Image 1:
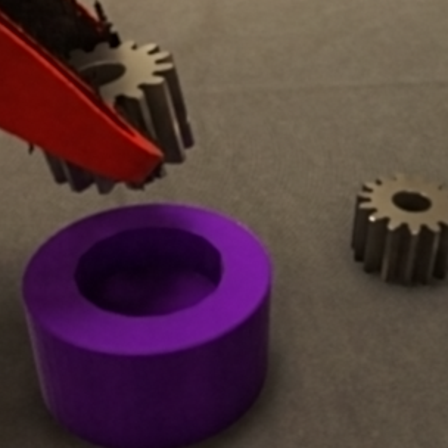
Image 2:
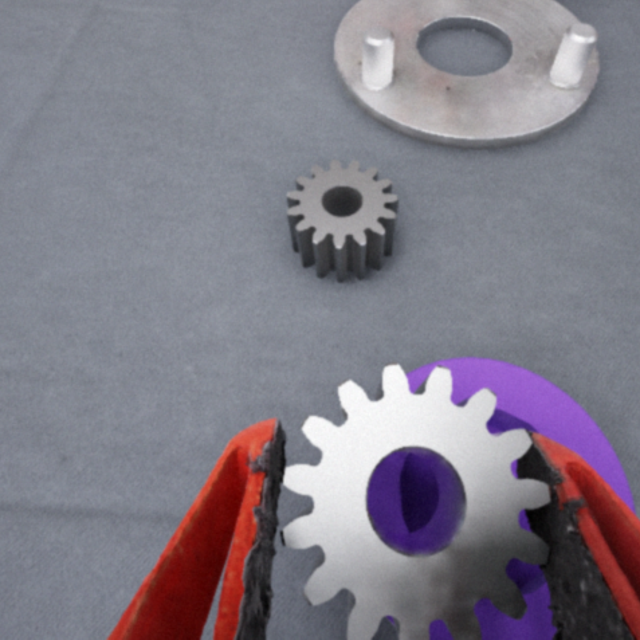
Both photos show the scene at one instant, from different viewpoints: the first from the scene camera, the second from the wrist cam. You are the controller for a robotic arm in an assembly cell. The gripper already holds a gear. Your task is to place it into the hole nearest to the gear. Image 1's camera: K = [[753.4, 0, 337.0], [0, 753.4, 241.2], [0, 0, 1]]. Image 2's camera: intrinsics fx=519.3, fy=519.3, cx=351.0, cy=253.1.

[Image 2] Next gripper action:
Tilt the gear's tail end 11° up in the image, pivoting on its leading end. Shift the gear 23.1 mm right and 3.3 mm up in the image. Then slide it straight in.
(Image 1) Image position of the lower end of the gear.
[123, 152]
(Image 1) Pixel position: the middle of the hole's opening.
[150, 268]
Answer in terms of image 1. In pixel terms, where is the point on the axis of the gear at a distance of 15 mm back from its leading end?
[108, 108]
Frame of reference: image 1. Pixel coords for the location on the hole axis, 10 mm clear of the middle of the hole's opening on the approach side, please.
[148, 240]
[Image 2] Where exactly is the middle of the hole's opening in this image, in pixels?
[487, 493]
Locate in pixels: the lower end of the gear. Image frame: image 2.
[401, 491]
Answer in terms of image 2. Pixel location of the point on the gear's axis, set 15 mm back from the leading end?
[408, 495]
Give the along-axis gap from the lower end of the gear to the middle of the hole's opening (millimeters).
26.3
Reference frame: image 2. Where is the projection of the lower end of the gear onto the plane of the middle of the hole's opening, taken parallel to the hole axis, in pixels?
[393, 508]
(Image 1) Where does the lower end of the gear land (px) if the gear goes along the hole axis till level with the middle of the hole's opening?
[129, 225]
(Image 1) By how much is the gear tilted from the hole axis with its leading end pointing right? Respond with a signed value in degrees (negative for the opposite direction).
+11
